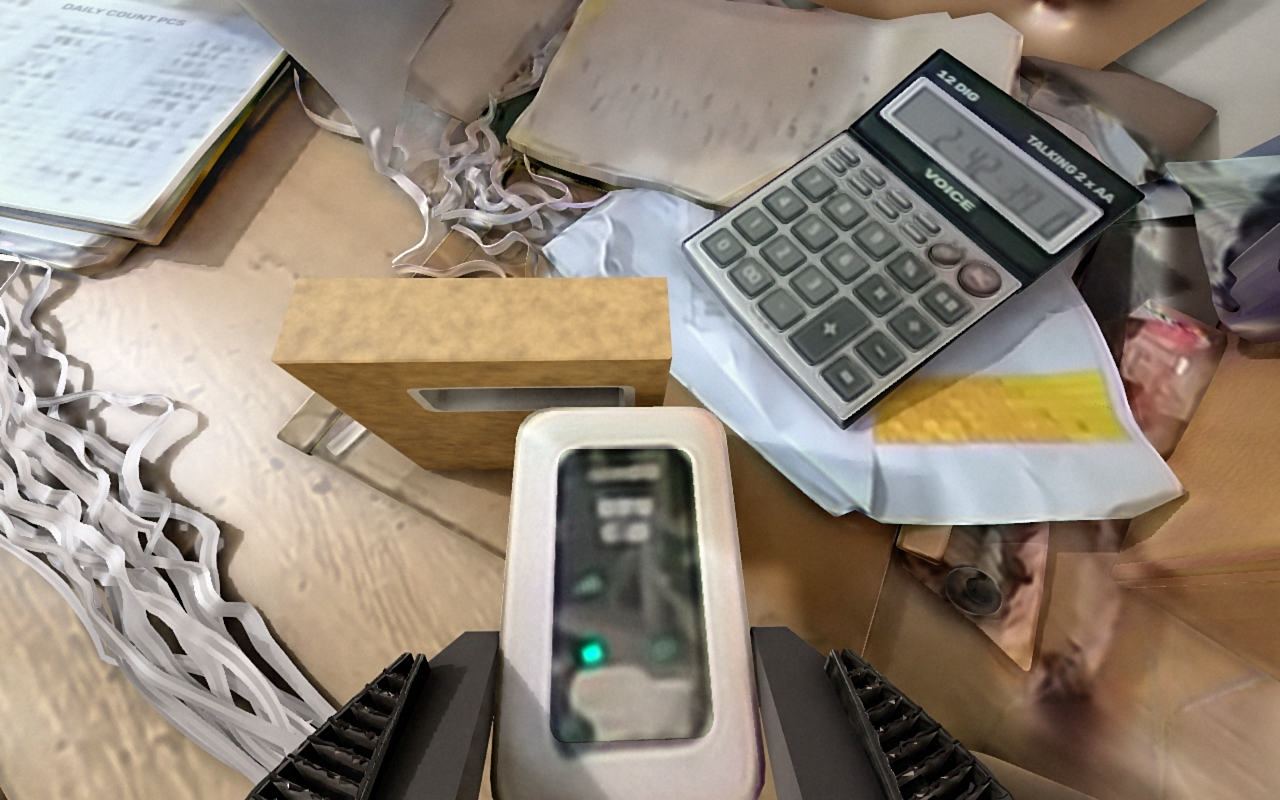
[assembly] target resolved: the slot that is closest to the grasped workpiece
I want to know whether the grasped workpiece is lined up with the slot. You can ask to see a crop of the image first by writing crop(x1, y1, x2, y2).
crop(280, 100, 980, 800)
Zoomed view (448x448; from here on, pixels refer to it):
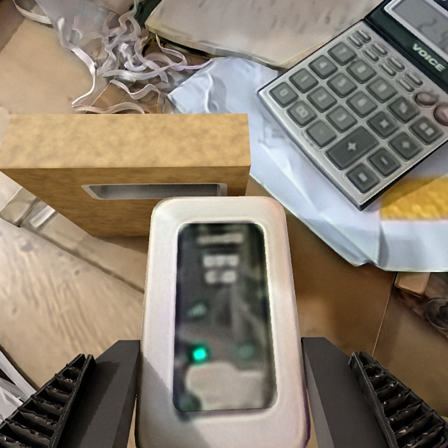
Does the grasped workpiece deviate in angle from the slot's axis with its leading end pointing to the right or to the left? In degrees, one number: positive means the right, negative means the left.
-0.3
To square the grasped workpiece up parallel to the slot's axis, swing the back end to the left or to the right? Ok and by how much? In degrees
left, 0.3°
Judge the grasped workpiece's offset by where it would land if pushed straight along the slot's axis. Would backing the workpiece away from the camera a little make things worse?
No
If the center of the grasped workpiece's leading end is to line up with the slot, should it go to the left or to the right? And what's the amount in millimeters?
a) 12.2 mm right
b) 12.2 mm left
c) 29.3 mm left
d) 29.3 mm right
c
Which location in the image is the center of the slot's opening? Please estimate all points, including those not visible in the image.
[157, 191]
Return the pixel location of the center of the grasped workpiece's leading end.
[218, 199]
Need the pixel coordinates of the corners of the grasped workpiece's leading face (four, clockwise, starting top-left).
[162, 195], [272, 193], [268, 204], [167, 205]
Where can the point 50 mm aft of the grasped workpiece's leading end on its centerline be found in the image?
[220, 312]
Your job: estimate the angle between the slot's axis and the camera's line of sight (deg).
66.0°
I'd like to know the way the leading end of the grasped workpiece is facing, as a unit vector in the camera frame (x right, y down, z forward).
[-0.03, -0.92, 0.38]
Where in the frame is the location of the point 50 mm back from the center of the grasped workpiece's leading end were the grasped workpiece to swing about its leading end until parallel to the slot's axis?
[220, 312]
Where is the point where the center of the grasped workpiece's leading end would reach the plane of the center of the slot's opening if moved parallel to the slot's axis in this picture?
[218, 187]
